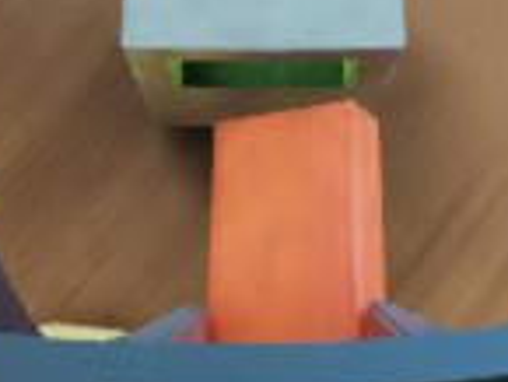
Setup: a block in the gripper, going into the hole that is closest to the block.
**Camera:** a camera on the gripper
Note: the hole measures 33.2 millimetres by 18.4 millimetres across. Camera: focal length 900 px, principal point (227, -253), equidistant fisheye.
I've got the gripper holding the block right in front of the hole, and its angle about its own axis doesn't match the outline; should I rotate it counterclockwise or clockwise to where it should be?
Rotate it 28° clockwise.
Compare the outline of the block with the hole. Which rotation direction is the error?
Counterclockwise
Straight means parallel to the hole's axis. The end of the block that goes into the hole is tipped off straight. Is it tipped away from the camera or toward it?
away
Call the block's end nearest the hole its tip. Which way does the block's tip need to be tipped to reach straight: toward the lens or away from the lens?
Toward the lens, by 5°.
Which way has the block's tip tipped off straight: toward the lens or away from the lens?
Away from the lens, by 5°.
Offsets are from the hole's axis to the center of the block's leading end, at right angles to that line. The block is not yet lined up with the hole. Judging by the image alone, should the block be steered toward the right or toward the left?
Toward the left
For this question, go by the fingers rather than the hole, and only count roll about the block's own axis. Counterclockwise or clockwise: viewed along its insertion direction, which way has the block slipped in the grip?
It has slipped counterclockwise in the grip.
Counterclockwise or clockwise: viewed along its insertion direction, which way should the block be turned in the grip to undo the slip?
It should be turned clockwise in the grip.
